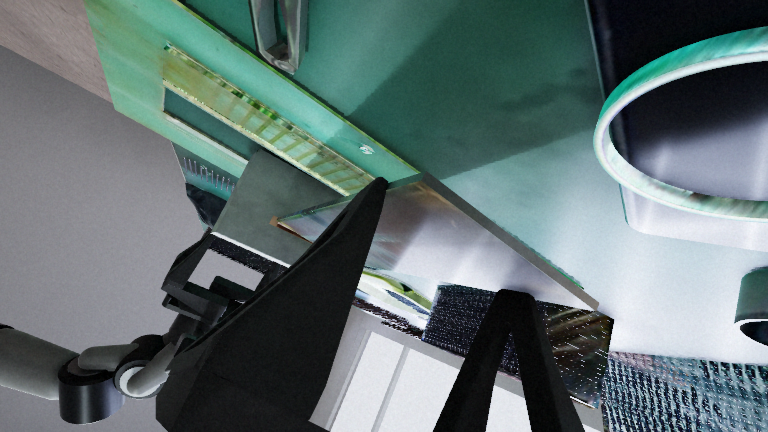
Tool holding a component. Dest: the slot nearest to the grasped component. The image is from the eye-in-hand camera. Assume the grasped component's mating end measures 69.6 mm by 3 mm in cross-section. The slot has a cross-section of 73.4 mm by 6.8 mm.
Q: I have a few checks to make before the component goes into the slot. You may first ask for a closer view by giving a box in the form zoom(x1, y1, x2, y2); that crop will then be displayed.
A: zoom(160, 10, 560, 410)
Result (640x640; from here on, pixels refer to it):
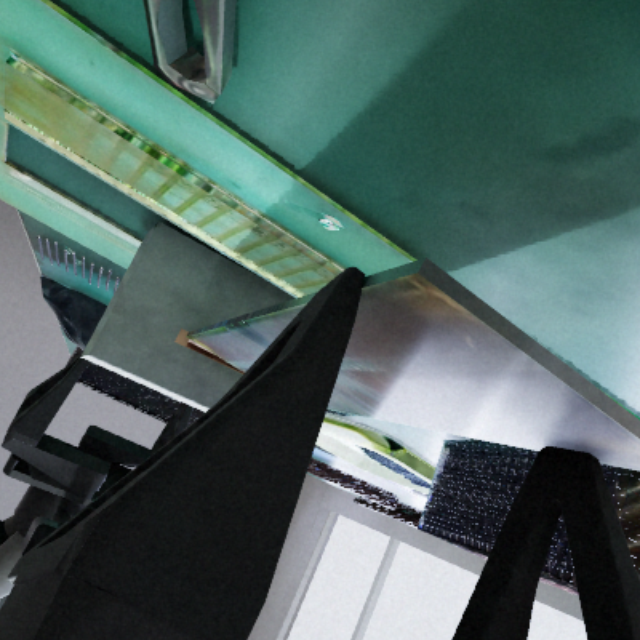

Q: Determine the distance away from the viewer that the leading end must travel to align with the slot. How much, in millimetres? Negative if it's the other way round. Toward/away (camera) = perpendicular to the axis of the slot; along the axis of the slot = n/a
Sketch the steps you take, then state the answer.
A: Leading end at [241, 368], slot at [247, 368]
Gap along the axis ≈ 7.9 mm
Pushed straight in, it lands at [237, 368]
Its miss has a component of 9.9 px toward the viewer
Scale that way ≈ 1.71 px/mm
Offset = 9.9 / 1.71 = 5.8 mm
Answer: 5.8

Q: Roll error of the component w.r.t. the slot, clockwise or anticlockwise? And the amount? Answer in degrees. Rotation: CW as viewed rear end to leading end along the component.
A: Clockwise, 7°

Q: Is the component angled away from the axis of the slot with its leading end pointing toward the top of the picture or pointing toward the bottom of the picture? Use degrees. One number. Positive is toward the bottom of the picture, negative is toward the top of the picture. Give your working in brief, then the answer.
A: Leading end at [241, 368]
50 mm back along its center line: [264, 369]
If it were straight, that would be at [273, 367]
The difference has a component of 1.2 px toward the bottom of the picture
At about 2.07 px/mm, that's 1.2 / 2.07 = 0.6 mm
Its rear end leans asin(0.6 / 50) = 1° that way, so its leading end points toward the top of the picture
Answer: -1

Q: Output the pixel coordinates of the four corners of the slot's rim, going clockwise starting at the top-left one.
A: [191, 334], [303, 389], [298, 400], [186, 345]

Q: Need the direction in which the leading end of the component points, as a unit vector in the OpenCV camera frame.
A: [-0.38, 0.05, 0.92]
